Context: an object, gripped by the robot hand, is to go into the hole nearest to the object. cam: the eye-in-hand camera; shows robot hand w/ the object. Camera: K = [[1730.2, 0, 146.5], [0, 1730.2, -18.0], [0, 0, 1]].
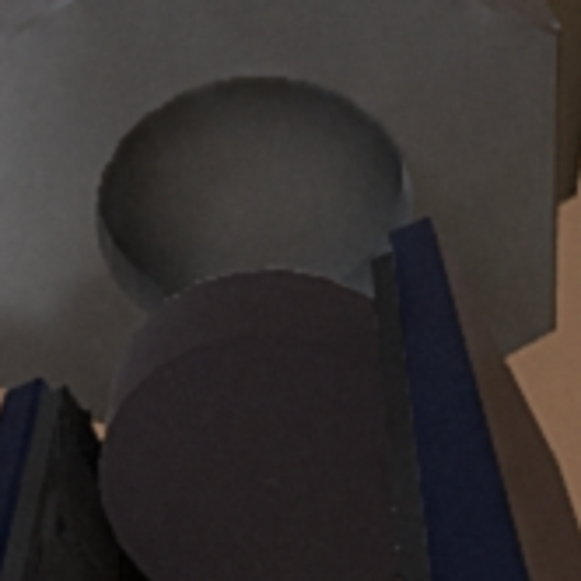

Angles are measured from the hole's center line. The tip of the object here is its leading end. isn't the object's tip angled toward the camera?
no

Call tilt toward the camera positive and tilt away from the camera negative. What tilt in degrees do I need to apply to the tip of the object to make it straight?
+5.5°

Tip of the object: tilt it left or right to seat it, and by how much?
Left by 4.7°

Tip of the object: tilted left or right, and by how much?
Right by 4.7°

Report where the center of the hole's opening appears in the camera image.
x=254, y=216

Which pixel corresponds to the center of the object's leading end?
x=272, y=407

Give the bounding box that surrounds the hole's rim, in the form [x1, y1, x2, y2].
[94, 75, 412, 345]

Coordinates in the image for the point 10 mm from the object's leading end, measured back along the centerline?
x=271, y=480

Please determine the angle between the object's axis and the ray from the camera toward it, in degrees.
34.5 deg

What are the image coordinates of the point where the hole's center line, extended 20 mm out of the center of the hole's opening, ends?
x=270, y=337

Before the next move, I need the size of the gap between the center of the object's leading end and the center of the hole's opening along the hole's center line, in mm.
30 mm

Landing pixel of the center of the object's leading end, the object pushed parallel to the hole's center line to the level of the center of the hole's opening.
x=247, y=216
